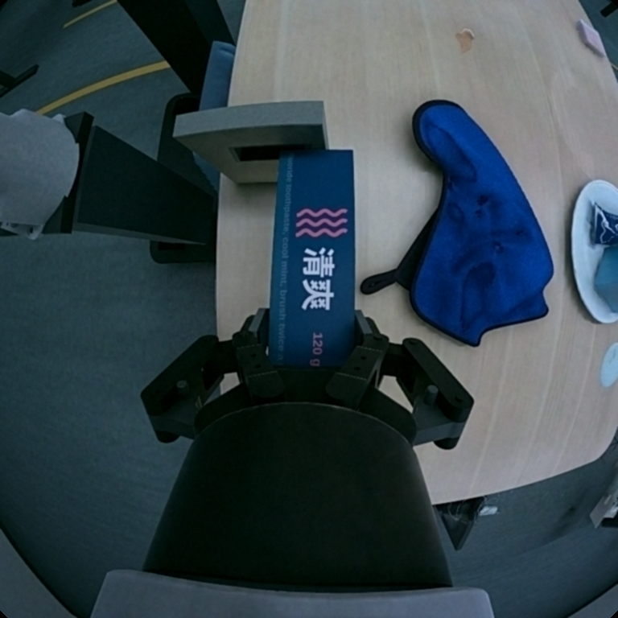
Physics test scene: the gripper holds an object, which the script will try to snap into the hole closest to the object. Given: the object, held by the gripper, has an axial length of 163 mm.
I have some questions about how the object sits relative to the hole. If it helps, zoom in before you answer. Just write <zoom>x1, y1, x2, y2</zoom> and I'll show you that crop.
<zoom>140, 110, 450, 420</zoom>
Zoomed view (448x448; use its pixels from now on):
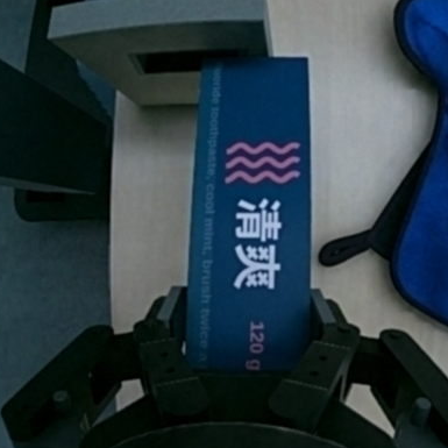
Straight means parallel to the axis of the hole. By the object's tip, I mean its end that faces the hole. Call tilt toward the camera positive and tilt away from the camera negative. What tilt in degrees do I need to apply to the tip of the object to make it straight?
+13°
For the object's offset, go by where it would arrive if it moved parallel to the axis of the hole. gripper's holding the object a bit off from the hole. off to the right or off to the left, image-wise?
to the right
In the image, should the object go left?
Yes
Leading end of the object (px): (252,71)
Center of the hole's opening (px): (188,61)
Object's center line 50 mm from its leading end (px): (249,157)
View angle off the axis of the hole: 68 degrees
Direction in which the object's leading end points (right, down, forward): [0.04, -0.99, 0.10]
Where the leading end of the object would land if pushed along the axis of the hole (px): (253,63)
